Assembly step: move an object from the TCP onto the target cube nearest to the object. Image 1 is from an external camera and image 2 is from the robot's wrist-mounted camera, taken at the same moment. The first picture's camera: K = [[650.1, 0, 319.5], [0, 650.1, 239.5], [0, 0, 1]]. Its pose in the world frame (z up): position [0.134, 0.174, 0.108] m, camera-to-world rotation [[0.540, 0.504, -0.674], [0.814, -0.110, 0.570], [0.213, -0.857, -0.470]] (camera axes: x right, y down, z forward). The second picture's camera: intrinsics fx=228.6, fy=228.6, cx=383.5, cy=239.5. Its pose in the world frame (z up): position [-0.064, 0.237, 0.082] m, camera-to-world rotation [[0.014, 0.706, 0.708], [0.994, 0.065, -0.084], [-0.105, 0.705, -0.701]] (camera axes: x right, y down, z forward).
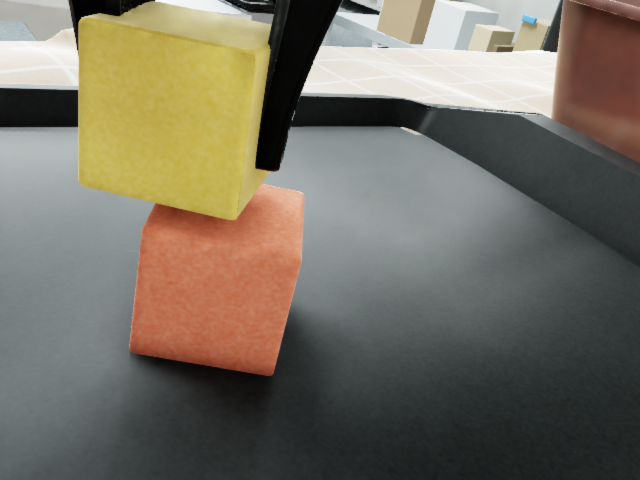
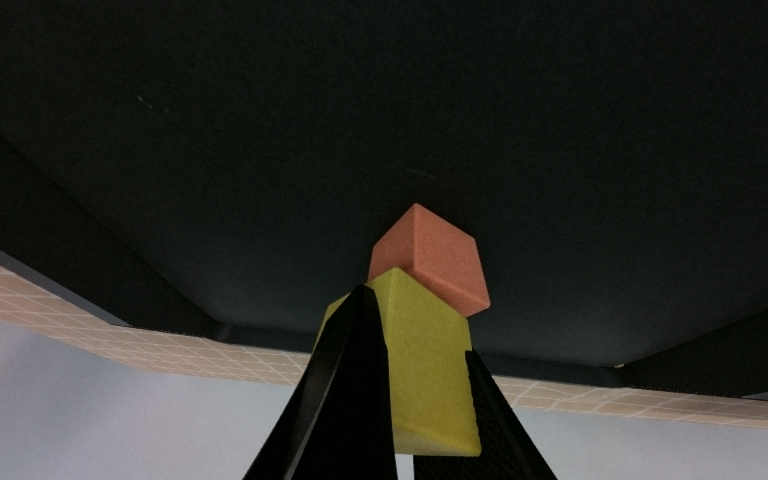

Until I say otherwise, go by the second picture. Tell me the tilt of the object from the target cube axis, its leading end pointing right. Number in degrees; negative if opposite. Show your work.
Leading end at (395, 310)
20 mm back along its center line: (389, 374)
If it were straight, that would be at (390, 375)
The difference has a component of 1.3 px left
At about 3.54 px/mm, that's 1.3 / 3.54 = 0.4 mm
Its back end leans asin(0.4 / 20) = 1° that way, so its leading end points right
Answer: +1
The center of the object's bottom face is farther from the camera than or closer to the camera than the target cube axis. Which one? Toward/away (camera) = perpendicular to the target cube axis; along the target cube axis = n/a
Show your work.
The second picture: leading end at (395, 310), target cube at (422, 308)
The first picture: leading end at (184, 177), target cube at (232, 206)
Let g be the gap along the axis, d the offset away from the second picture's camera, and s the offset to the right in the second picture
s ≈ -9.7 mm
In the second picture it looks 1.0 mm out along the axis: 0.88 g + 0.48 d + 0.03 s = 1.0
In the first picture it looks 4.6 mm out along the axis: 0.89 g - 0.37 d + 0.25 s = 4.6
Solving: g = 5.1 mm, d = -6.7 mm
Answer: closer
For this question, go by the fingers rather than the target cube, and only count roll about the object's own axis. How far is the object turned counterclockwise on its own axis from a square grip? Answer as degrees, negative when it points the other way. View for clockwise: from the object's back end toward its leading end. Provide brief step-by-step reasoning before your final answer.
Across its leading end, its midline runs from (357, 286) to (427, 331)
Square in the fingers, that would run from (352, 289) to (433, 329)
So it's rolled about 9° clockwise
Answer: -9
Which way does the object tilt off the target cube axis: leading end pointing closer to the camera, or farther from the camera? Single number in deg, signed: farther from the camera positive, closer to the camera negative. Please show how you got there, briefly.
Leading end at (395, 310)
20 mm back along its center line: (389, 374)
If it were straight, that would be at (390, 375)
The difference has a component of 1.2 px closer to the camera
At about 1.05 px/mm, that's 1.2 / 1.05 = 1.1 mm
Its back end leans asin(1.1 / 20) = 3° that way, so its leading end points farther from the camera
Answer: +3
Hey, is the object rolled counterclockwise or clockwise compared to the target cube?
clockwise
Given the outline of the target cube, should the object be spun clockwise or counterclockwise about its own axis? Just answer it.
counterclockwise
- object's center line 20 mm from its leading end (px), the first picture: (191, 91)
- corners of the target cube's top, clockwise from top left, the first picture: (173, 163), (305, 190), (302, 256), (140, 226)
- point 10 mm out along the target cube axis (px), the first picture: (238, 167)
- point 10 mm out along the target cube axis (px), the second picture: (423, 335)
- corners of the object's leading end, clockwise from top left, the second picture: (327, 304), (396, 262), (468, 317), (395, 342)
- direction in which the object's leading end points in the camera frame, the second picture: [0.13, -0.66, 0.74]
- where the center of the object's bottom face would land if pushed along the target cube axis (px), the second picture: (396, 297)
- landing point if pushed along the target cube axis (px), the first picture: (182, 197)
